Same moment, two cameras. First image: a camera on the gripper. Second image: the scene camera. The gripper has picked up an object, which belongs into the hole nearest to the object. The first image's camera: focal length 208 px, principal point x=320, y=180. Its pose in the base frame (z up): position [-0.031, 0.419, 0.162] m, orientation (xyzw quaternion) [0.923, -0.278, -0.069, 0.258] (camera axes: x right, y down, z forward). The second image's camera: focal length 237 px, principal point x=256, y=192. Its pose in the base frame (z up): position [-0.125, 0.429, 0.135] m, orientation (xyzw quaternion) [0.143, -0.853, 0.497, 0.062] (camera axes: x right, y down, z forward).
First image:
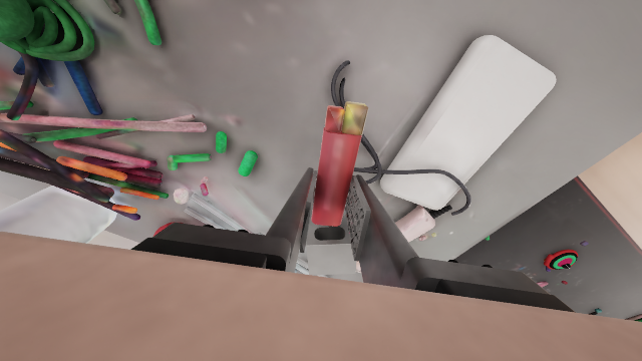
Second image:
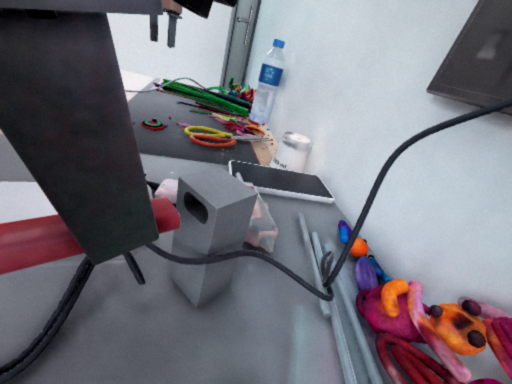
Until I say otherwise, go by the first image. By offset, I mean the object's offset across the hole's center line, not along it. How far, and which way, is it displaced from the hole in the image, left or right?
2.5 mm left
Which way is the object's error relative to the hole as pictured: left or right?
Left
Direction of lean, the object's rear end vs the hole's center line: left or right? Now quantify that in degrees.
Right, 9°
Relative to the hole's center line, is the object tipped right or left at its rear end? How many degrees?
Right, 9°
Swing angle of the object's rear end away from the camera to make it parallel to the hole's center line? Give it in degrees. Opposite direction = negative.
0
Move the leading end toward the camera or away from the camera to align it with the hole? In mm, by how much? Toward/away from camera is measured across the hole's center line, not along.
Away, 4.9 mm
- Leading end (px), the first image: x=326, y=221
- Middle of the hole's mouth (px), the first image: x=329, y=233
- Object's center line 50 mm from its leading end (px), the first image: x=338, y=156
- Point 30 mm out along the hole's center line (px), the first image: x=329, y=201
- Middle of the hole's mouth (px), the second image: x=195, y=207
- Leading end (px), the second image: x=172, y=212
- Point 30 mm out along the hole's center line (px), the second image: x=145, y=224
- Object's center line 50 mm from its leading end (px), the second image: x=49, y=237
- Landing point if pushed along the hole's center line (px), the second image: x=199, y=203
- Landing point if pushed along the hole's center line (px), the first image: x=326, y=238
